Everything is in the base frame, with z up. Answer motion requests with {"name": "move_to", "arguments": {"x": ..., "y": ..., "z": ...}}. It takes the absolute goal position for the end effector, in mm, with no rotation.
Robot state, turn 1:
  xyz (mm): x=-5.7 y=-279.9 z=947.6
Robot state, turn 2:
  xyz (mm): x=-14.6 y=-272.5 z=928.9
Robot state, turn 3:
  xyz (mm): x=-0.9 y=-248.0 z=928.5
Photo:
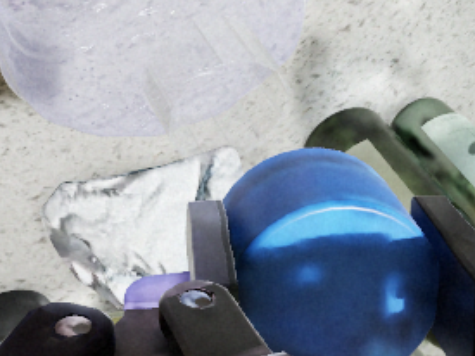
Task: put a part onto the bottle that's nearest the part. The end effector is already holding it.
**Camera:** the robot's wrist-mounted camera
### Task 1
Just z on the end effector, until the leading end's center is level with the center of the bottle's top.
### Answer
{"name": "move_to", "arguments": {"x": -0.9, "y": -248.0, "z": 880.5}}

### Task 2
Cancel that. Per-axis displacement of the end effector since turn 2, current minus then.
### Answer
x=13.7 y=24.5 z=-0.4
